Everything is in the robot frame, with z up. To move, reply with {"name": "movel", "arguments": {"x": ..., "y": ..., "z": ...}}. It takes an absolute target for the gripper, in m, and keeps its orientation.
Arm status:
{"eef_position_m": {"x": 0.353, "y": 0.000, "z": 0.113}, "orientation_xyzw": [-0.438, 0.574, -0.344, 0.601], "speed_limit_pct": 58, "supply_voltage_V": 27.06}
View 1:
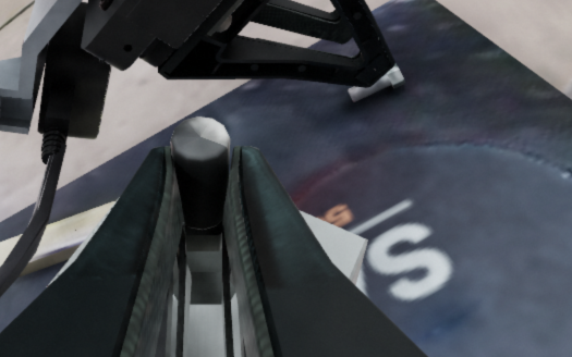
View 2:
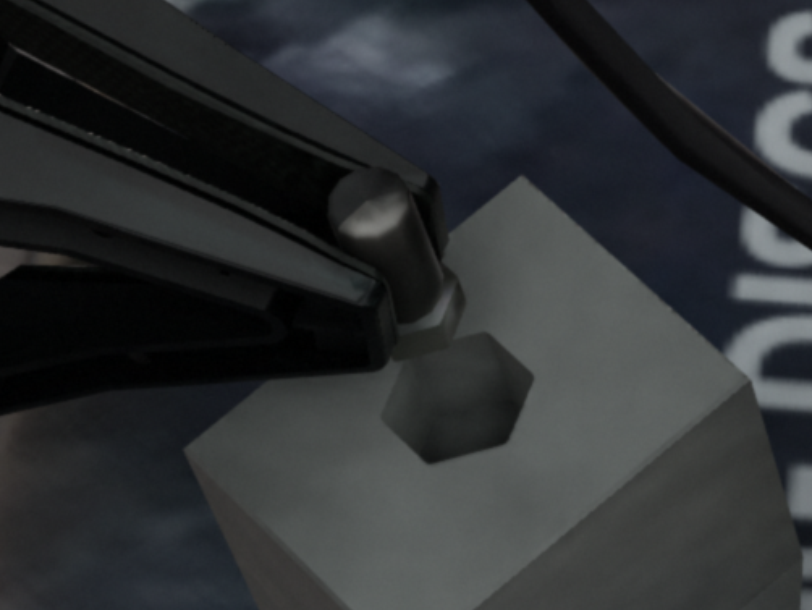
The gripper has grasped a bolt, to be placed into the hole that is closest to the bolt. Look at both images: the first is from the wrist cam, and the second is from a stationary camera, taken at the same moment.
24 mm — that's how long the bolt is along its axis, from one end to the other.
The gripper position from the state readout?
{"x": 0.353, "y": 0.000, "z": 0.113}

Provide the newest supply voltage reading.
27.06 V
